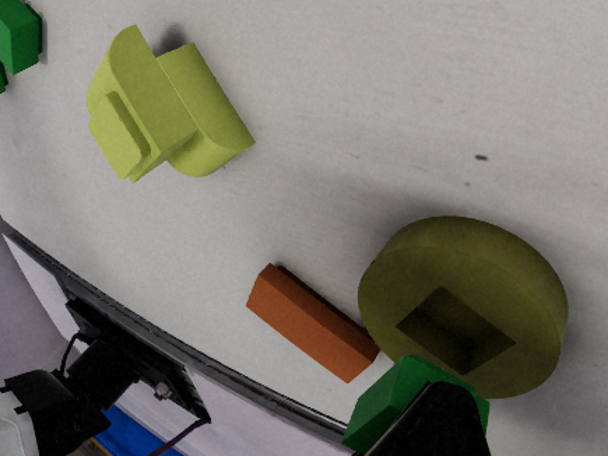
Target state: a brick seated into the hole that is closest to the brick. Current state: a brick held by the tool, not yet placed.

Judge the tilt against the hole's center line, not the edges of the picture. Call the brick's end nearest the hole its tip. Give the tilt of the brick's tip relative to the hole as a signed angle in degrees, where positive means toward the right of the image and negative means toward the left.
-9°
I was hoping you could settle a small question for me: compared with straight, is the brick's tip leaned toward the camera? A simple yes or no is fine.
No
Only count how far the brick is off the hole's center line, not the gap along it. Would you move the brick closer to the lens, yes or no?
Yes
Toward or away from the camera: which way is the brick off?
Away from the camera
